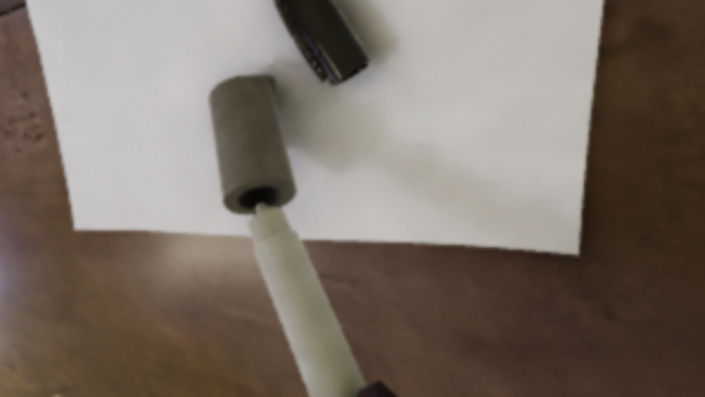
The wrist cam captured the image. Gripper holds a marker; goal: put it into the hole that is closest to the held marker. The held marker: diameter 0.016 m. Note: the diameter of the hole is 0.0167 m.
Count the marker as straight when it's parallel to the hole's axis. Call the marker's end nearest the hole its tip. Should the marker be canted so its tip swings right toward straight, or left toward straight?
Right
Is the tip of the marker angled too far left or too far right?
Too far left
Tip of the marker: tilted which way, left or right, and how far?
11° to the left
